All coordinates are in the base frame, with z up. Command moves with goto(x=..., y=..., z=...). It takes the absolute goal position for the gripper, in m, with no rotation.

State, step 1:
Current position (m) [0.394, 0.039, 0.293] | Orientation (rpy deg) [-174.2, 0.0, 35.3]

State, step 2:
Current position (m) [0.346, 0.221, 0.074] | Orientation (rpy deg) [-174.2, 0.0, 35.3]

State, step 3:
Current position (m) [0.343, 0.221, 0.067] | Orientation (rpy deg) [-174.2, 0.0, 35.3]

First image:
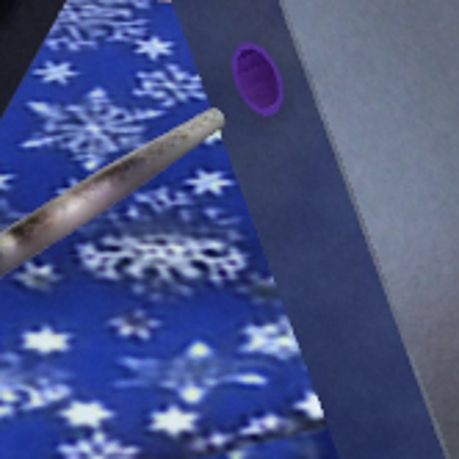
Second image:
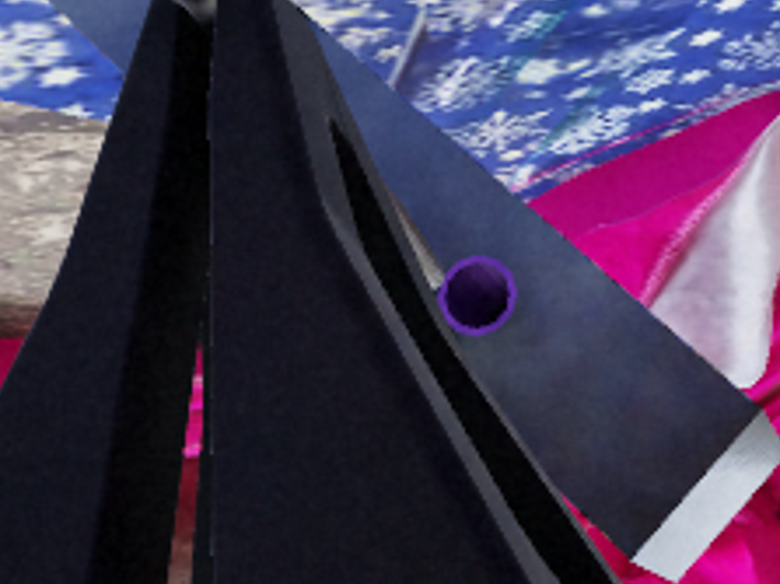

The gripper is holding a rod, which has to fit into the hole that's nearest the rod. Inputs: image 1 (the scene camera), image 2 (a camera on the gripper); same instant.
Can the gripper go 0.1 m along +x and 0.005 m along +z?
goto(x=0.443, y=0.221, z=0.072)
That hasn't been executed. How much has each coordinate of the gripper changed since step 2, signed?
[-0.003, 0.000, -0.007]
